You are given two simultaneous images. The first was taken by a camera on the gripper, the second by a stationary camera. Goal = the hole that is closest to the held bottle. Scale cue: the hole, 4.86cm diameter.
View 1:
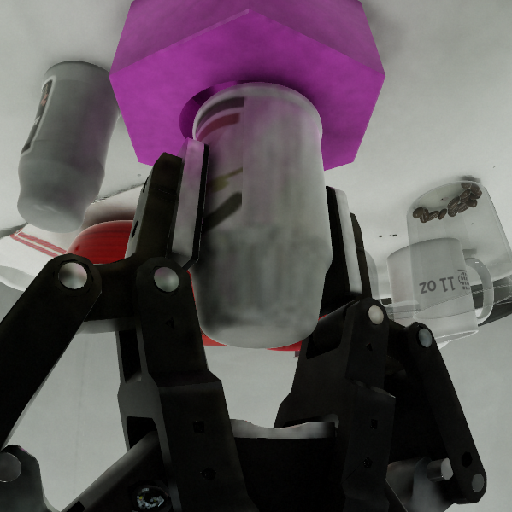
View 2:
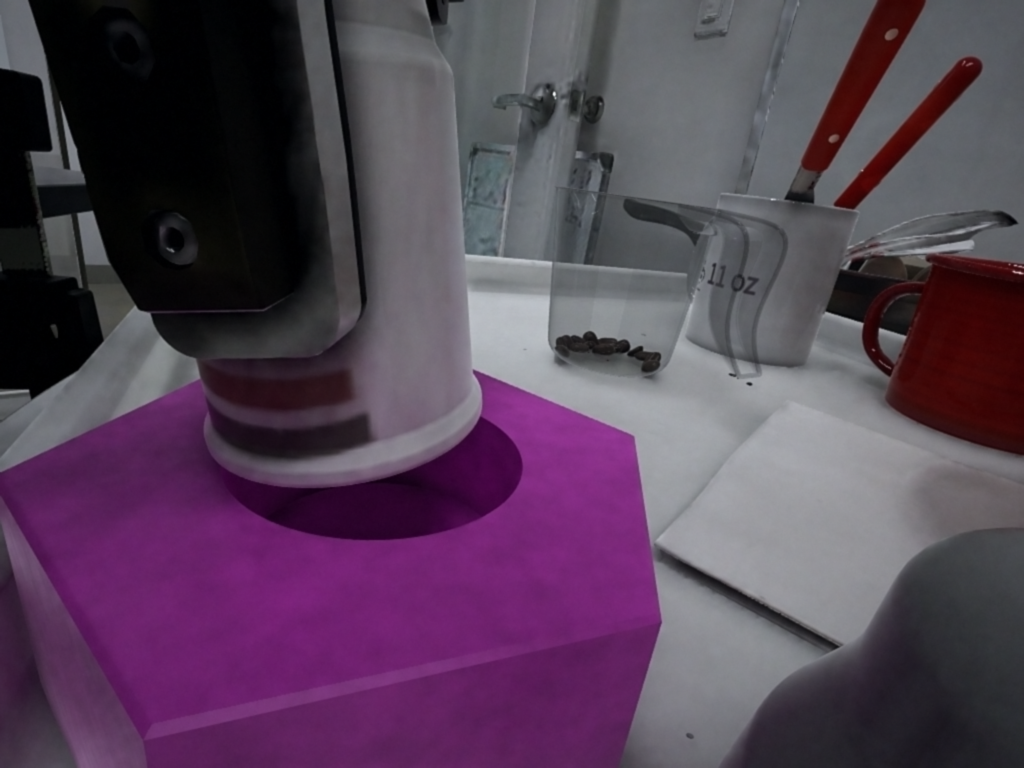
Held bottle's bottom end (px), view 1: (257, 131)
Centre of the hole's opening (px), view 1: (247, 126)
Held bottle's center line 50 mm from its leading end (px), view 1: (258, 263)
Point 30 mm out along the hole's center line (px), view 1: (247, 201)
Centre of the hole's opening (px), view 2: (382, 449)
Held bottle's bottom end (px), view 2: (353, 413)
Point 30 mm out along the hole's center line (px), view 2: (390, 274)
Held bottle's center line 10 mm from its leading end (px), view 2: (345, 359)
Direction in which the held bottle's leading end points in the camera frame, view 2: [0.01, 0.91, 0.42]
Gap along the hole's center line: 5.3 mm
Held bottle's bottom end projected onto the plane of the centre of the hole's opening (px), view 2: (352, 441)
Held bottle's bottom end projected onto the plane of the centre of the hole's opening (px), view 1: (257, 118)

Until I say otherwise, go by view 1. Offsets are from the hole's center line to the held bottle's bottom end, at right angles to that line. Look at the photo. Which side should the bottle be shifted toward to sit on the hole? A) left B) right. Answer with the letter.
A

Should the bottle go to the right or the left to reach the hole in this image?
The left

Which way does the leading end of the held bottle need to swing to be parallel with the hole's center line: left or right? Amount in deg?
Left, 1°

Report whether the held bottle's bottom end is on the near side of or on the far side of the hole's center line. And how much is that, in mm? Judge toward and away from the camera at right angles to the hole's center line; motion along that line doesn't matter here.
Near side, 4.4 mm

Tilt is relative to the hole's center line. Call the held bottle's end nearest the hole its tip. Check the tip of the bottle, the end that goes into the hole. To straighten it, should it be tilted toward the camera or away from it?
Toward the camera

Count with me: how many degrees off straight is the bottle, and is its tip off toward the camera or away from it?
9 degrees, away from the camera.
